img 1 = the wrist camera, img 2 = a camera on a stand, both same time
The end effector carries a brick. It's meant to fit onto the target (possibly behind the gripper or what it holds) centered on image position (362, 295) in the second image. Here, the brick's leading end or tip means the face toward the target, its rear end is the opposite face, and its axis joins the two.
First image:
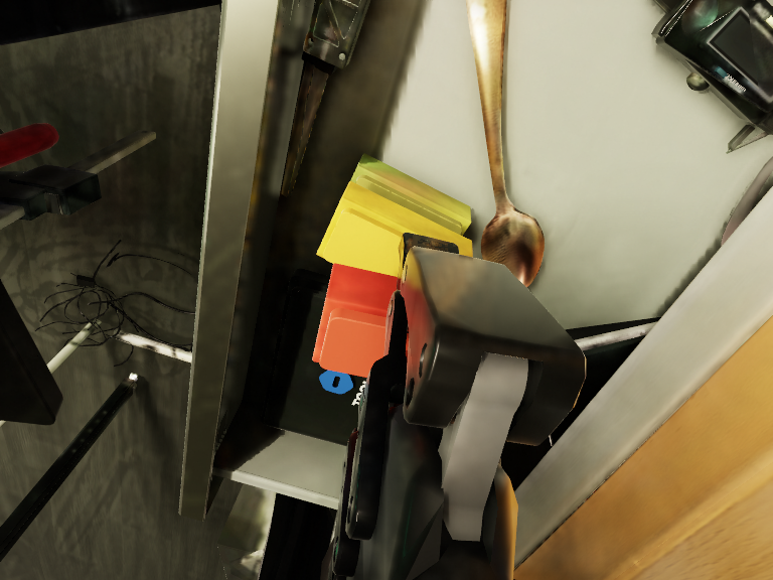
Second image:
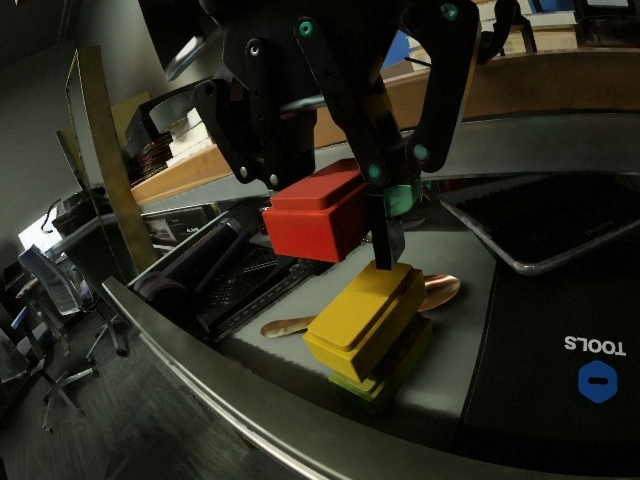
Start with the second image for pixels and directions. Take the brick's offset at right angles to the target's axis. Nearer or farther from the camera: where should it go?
nearer
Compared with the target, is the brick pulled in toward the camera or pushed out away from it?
Pushed out
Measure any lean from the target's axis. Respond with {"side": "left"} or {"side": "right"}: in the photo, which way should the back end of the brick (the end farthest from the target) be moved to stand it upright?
{"side": "left"}
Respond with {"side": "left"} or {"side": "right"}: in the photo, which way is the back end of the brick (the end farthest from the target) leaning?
{"side": "right"}
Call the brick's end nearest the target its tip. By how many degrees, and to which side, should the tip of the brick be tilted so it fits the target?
8° to the right
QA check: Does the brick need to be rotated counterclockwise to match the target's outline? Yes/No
No
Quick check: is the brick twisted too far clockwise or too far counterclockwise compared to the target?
counterclockwise
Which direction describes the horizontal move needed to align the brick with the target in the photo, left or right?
Left
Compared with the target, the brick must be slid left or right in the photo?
Left
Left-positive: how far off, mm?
-3.8 mm
